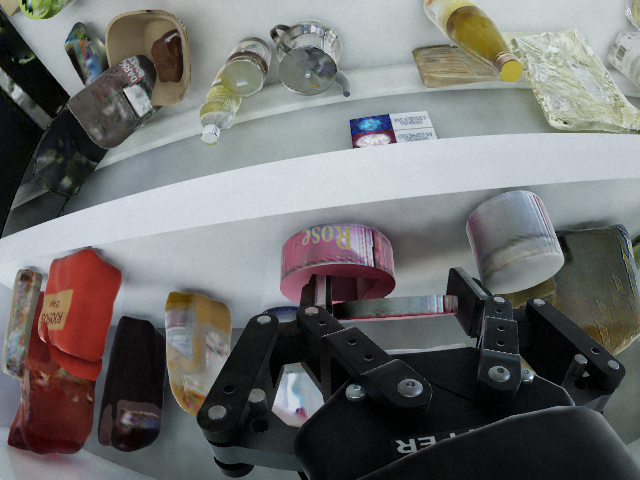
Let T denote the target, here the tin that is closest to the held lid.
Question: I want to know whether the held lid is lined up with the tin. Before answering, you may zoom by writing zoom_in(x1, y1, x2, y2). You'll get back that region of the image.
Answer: zoom_in(220, 90, 610, 480)
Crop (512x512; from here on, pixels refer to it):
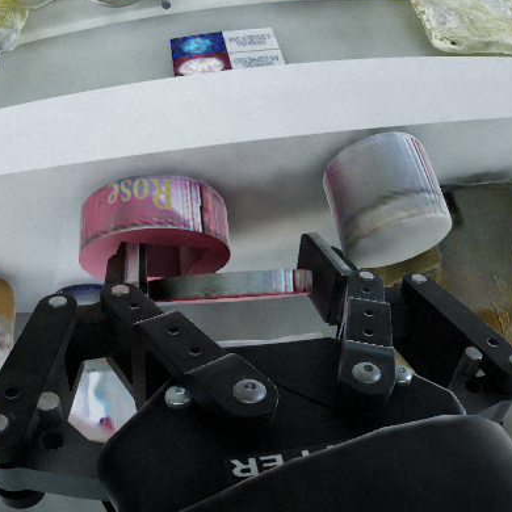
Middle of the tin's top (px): (154, 262)
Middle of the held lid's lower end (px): (229, 279)
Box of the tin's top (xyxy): [78, 227, 231, 286]
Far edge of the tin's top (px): (161, 286)
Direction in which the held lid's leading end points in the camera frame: [-0.01, -0.96, 0.28]
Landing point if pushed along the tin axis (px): (226, 248)

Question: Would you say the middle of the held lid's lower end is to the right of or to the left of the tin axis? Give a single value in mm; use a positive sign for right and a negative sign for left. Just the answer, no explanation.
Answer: 30.4

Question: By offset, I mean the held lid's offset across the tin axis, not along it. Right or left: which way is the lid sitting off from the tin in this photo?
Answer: right

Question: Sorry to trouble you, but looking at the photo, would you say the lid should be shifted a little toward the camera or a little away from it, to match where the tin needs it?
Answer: away

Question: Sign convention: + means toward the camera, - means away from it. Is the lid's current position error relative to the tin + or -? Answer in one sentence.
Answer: The error is +.

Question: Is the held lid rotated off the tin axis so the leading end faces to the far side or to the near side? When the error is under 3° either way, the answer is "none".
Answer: Near side

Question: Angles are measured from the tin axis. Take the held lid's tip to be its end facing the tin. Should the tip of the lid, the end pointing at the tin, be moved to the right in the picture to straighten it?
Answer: No
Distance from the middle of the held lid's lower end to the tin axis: 31.5 mm
